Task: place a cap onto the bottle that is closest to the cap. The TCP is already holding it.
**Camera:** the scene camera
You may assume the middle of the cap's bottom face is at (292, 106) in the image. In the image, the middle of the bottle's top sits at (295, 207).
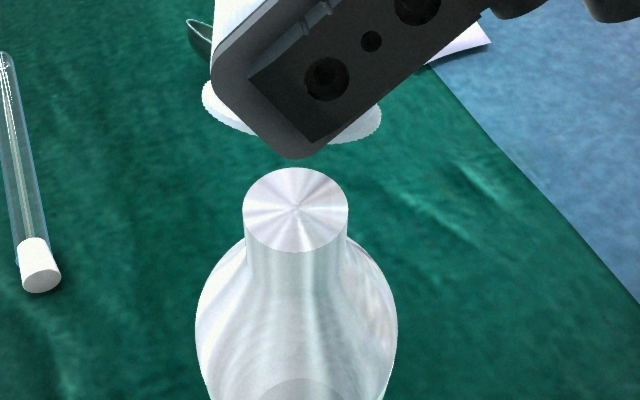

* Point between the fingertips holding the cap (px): (271, 53)
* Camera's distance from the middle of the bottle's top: 14.8 cm
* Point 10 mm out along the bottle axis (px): (294, 181)
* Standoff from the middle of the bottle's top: 36.8 mm
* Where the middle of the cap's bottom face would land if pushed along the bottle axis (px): (296, 216)
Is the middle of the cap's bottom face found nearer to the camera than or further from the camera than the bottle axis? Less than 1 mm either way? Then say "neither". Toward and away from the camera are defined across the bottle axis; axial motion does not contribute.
Nearer
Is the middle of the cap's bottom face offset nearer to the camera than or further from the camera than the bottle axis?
Nearer
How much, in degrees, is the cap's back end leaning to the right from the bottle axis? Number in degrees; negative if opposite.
+9.0
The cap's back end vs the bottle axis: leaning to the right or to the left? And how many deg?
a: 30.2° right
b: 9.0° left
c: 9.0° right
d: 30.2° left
c
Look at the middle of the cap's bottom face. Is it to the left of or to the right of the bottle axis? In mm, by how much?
0.1 mm right
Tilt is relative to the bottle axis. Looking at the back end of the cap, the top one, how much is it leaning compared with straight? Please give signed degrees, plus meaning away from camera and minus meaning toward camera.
+22.8°
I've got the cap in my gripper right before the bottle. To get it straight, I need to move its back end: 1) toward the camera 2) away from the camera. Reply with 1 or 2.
1
